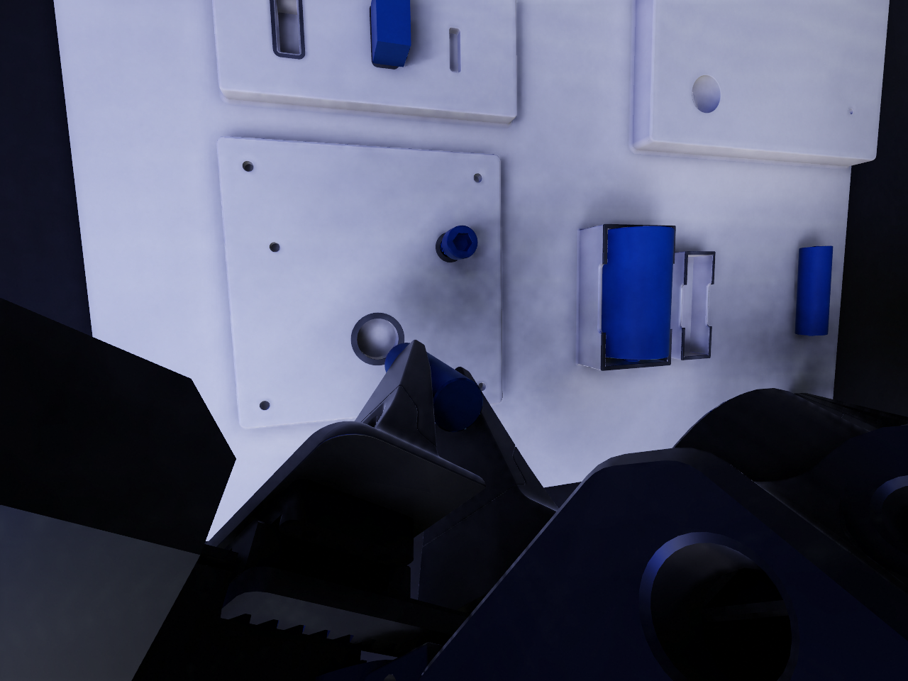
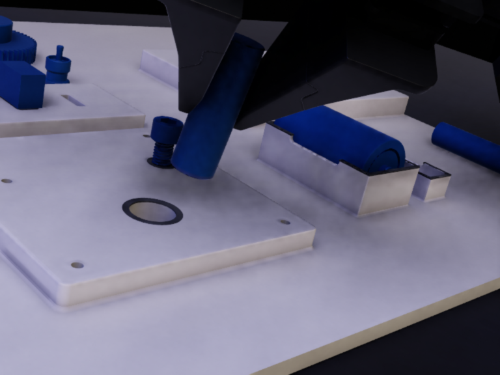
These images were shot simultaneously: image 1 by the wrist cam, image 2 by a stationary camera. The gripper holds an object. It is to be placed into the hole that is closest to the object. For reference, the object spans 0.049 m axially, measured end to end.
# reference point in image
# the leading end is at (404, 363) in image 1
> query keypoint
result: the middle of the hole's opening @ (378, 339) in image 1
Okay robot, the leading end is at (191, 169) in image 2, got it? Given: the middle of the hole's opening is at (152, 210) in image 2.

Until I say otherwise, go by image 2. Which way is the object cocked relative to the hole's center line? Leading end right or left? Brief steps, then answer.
Leading end at (191, 169)
30 mm back along its center line: (222, 91)
If it were straight, that would be at (207, 87)
The difference has a component of 15.2 px right
At about 2.96 px/mm, that's 15.2 / 2.96 = 5.1 mm
Its tail end leans asin(5.1 / 30) = 10° that way, so its leading end points left
Answer: Left
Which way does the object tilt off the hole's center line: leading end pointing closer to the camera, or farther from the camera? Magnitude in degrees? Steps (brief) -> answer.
If it were straight, the object would be seen about 69° from end-on
It's seen about 70° from end-on
Its tail end leans 70 - 69 = 1° farther from the camera, so its leading end points closer to the camera
Answer: Closer, 1°
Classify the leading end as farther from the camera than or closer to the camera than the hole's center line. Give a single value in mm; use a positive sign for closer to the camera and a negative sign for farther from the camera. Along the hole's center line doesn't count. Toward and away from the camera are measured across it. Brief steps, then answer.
Leading end at (191, 169), hole at (152, 210)
Gap along the axis ≈ 18.8 mm
Pushed straight in, it lands at (182, 217)
Its miss has a component of 0.8 px closer to the camera
Scale that way ≈ 1.16 px/mm
Offset = 0.8 / 1.16 = 0.7 mm
Answer: 0.7
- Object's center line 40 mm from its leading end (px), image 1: (445, 395)
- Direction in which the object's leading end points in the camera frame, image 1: [-0.41, -0.20, 0.89]
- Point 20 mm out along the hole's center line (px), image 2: (161, 159)
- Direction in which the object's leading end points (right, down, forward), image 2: [-0.37, 0.87, 0.33]
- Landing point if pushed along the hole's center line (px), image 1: (397, 356)
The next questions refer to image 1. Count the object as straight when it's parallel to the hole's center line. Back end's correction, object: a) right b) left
b
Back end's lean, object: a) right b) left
a
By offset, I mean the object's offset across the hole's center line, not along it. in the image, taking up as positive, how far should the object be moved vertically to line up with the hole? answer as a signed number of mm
+7.5 mm
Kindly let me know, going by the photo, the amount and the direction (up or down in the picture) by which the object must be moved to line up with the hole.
Up, 7.5 mm
